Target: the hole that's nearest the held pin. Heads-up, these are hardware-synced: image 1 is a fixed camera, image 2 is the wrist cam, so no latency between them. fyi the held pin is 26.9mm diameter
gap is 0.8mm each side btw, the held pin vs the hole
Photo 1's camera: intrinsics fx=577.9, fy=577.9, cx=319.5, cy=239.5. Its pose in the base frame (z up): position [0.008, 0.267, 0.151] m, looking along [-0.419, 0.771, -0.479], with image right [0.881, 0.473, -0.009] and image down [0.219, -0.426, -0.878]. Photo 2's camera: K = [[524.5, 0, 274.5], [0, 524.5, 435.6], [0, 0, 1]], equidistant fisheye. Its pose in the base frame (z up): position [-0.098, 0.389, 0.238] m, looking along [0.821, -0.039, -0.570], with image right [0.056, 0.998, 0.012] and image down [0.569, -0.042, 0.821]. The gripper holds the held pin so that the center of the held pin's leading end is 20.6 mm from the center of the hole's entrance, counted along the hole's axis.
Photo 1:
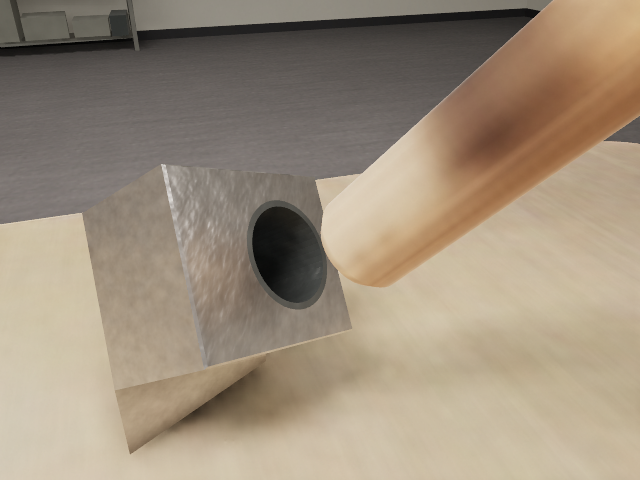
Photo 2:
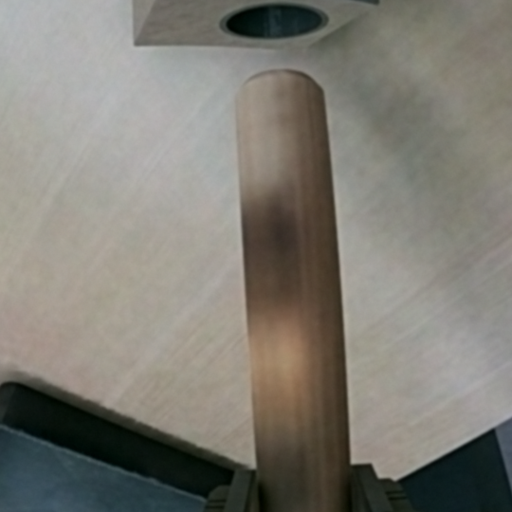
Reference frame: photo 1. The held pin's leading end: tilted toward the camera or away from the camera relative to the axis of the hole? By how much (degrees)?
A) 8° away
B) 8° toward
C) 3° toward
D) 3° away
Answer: D
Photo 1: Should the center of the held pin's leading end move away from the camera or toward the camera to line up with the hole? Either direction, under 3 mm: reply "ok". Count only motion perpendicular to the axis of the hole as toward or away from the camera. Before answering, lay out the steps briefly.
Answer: Photo 1: leading end at (353, 249), hole at (289, 253)
Photo 2: leading end at (278, 87), hole at (274, 22)
Let g be the gap along the axis, d the offset away from photo 1's camera, and s the offset downward in photo 1
s ≈ 4.8 mm
In photo 1 it looks 16.5 mm out along the axis: 0.76 g + 0.65 d - 0.01 s = 16.5
In photo 2 it looks 0.2 mm across the axis (right is positive): 0.97 d - 0.26 s = 0.2
Solving: g = 20.5 mm, d = 1.5 mm
Answer: ok
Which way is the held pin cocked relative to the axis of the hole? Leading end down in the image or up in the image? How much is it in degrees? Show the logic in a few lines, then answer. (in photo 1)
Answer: Leading end at (353, 249)
50 mm back along its center line: (502, 132)
If it were straight, that would be at (535, 186)
The difference has a component of 62.0 px up in the image
At about 4.69 px/mm, that's 62.0 / 4.69 = 13.2 mm
Its back end leans asin(13.2 / 50) = 15° that way, so its leading end points down in the image
Answer: down, 15°
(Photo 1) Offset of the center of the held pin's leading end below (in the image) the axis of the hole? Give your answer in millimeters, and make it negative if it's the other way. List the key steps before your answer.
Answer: Leading end at (353, 249), hole at (289, 253)
Gap along the axis ≈ 20.6 mm
Pushed straight in, it lands at (298, 268)
Its miss has a component of 16.6 px down in the image
Scale that way ≈ 3.48 px/mm
Offset = 16.6 / 3.48 = 4.8 mm
Answer: 4.8
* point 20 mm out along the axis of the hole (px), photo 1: (343, 233)
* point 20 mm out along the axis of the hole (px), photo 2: (277, 81)
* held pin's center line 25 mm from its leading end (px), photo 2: (284, 158)
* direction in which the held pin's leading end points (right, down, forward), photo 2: [-0.06, -0.99, -0.13]
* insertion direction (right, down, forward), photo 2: [-0.05, -0.92, -0.39]
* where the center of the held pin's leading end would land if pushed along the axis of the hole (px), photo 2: (275, 28)
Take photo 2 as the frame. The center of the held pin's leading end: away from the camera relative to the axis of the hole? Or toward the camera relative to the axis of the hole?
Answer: away
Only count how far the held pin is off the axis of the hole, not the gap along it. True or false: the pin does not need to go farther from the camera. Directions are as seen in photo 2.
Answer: True
